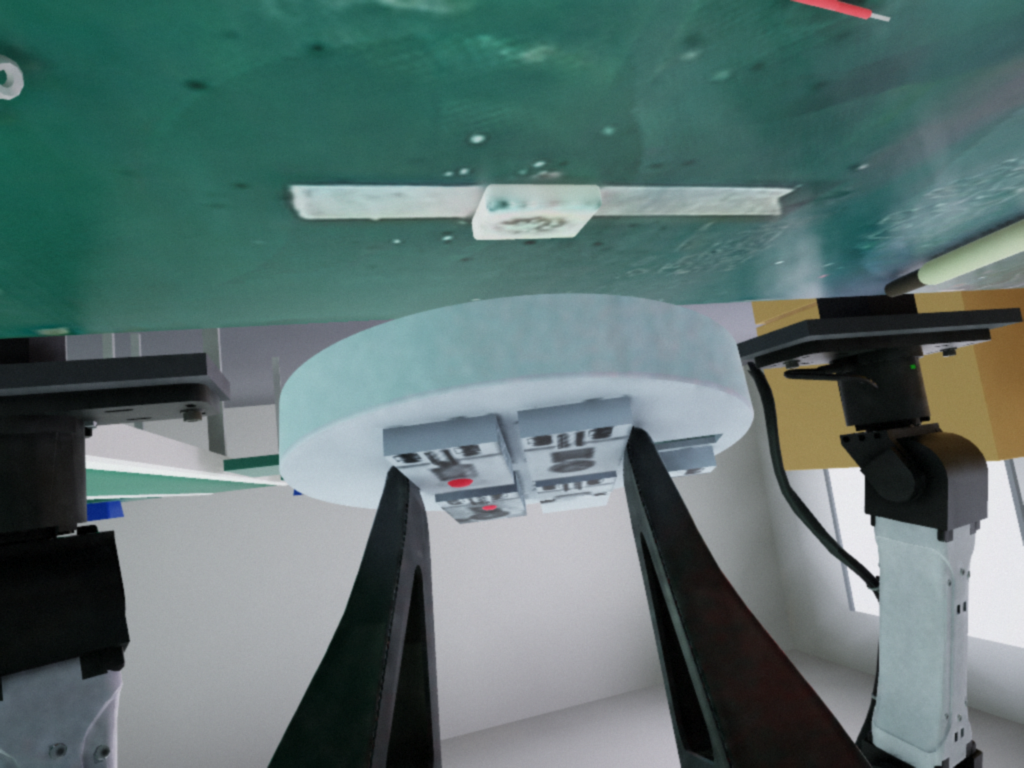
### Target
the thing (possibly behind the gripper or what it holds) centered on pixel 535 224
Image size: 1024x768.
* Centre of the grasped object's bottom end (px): (516, 404)
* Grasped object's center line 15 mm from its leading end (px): (524, 464)
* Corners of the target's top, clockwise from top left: (489, 206), (606, 205), (575, 239), (471, 242)
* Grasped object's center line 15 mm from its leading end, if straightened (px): (524, 466)
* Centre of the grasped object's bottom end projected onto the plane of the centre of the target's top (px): (493, 219)
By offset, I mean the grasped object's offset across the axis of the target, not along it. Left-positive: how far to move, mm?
-10.7 mm
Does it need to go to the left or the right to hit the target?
right
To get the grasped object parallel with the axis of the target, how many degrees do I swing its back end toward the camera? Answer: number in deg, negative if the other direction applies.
-14
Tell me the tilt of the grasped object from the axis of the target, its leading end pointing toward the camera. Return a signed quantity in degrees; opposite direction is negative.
-14
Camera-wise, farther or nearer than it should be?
Nearer
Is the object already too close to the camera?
Yes
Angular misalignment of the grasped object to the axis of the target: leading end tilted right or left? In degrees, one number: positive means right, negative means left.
0
